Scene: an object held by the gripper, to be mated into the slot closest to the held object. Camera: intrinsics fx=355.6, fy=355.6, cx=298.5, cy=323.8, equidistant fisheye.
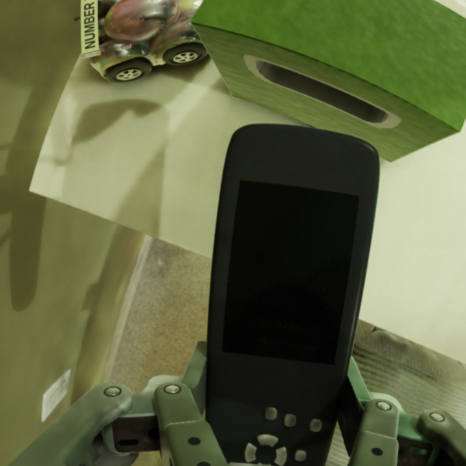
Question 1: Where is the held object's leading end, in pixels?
[308, 128]
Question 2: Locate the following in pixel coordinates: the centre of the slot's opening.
[320, 92]
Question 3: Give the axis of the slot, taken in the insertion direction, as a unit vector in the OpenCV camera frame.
[0.40, -0.87, -0.28]
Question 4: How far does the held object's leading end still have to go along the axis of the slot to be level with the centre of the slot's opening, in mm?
23 mm
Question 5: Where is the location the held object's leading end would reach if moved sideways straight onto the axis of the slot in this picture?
[299, 136]
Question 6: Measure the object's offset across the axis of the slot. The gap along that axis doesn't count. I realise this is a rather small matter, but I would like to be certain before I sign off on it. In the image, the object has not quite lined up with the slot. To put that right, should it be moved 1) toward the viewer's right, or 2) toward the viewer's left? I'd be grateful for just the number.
2
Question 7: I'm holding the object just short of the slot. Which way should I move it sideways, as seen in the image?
Left.
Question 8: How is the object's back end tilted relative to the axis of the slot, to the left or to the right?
Right
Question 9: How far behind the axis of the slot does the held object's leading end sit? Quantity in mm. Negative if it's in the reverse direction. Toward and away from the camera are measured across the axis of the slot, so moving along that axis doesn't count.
-22
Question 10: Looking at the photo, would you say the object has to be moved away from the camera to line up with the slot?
Yes
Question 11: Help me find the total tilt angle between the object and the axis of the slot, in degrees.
16°
